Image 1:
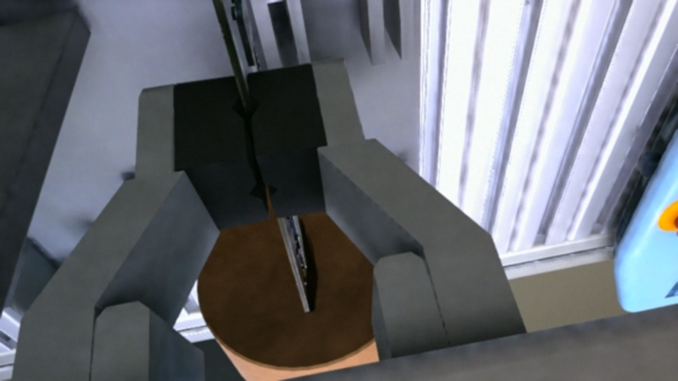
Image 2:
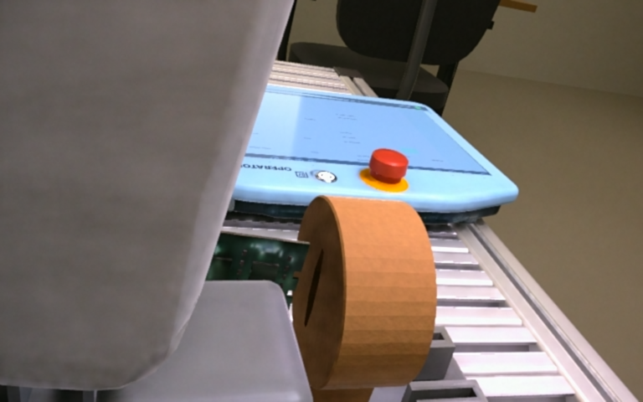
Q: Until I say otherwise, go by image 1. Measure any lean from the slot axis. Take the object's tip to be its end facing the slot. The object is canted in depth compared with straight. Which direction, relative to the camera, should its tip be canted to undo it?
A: Toward the camera
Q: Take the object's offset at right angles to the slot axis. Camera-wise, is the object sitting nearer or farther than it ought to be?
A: nearer
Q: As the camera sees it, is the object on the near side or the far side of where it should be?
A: the near side
